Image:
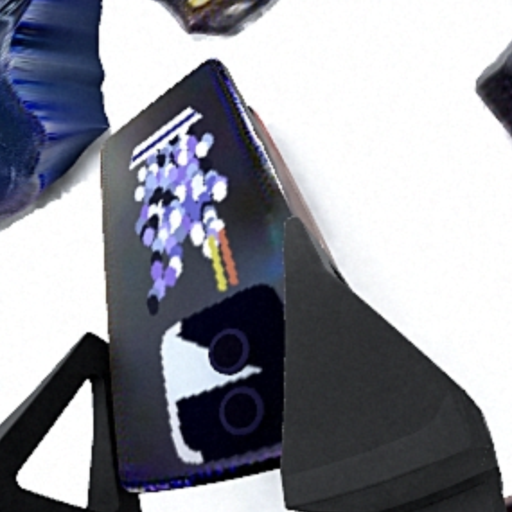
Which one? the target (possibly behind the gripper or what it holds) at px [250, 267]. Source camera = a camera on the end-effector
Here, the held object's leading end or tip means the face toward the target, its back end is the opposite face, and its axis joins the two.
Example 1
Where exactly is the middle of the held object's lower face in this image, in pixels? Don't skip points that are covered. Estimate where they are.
x=195, y=242
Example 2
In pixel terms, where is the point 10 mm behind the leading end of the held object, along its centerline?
x=177, y=231
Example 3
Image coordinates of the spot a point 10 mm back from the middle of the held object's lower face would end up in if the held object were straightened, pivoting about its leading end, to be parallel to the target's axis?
x=179, y=237
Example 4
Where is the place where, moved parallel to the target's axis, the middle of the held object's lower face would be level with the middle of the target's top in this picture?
x=253, y=261
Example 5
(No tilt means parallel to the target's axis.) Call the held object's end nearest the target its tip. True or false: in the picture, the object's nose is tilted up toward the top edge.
False
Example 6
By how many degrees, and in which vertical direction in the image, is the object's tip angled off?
10° down
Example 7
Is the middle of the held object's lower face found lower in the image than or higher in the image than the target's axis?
higher
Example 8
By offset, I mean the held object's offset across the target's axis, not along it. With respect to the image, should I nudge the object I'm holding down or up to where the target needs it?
down
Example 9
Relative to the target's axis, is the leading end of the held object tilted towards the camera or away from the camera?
towards
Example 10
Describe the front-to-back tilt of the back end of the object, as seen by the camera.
Leaning away from the camera
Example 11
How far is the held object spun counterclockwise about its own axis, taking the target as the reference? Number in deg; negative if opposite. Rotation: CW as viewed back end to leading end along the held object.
0
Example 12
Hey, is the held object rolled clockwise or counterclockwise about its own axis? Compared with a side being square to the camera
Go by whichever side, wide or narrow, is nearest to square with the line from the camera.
clockwise
